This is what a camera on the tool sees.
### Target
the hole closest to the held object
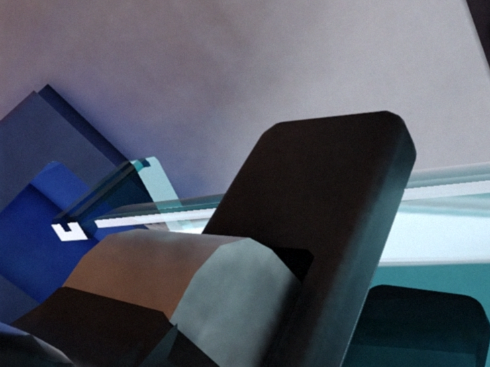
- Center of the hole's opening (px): (91, 264)
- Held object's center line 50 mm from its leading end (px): (360, 266)

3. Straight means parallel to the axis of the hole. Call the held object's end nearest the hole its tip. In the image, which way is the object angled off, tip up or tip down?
Tip down

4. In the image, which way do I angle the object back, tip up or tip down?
Tip up

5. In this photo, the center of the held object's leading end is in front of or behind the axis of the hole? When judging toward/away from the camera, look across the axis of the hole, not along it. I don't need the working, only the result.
Behind

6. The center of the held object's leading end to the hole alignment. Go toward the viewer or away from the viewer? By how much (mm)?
Toward, 4.8 mm
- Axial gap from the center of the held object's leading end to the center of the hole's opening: 19.6 mm
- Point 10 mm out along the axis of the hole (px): (105, 265)
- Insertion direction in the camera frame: [-0.59, 0.11, 0.80]
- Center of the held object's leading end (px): (142, 269)
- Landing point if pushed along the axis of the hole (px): (110, 266)
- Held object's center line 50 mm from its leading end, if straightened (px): (294, 283)

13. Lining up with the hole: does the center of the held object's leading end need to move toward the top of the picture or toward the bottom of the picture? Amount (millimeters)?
Up, 0.3 mm

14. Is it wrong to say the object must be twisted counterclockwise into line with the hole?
No

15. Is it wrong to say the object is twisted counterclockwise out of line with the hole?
Yes

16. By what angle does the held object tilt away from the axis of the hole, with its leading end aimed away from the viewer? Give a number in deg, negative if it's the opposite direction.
-19
